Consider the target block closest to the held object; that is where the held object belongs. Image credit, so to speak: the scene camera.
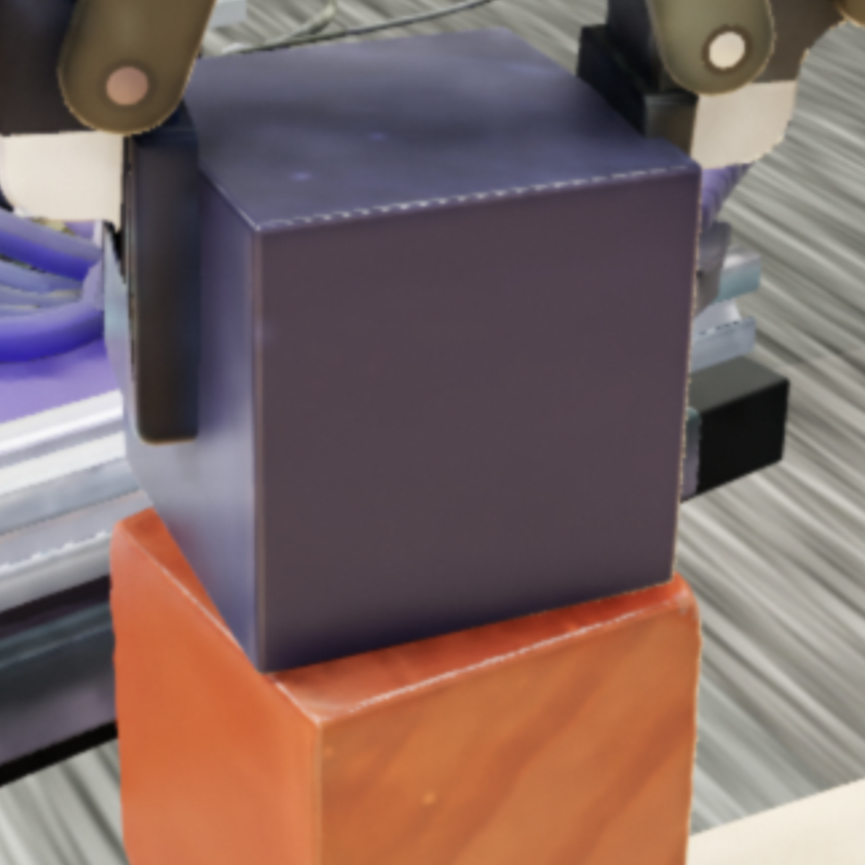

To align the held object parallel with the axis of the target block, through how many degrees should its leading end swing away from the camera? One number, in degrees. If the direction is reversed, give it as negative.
-1

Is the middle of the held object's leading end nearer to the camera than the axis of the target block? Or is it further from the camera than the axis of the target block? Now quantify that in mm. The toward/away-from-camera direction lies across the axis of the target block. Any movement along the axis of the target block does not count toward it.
further, 5 mm

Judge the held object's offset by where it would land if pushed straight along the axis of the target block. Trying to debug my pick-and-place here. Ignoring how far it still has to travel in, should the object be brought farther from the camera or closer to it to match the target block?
Closer

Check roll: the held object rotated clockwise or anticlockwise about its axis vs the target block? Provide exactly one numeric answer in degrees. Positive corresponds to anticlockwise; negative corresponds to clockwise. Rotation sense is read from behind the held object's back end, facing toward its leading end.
-9

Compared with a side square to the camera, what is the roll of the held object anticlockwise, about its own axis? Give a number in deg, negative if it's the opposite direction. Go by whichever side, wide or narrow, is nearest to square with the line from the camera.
23

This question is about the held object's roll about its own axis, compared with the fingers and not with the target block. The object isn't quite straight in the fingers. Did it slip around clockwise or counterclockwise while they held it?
It slipped around counterclockwise, 7 degrees.
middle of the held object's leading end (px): (389, 522)
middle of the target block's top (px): (400, 551)
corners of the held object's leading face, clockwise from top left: (122, 463), (493, 397), (677, 586), (258, 681)
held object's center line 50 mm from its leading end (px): (396, 117)
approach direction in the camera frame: [-0.03, 0.93, 0.38]
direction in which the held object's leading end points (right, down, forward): [-0.05, 0.92, 0.39]
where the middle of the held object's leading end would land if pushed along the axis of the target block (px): (389, 529)
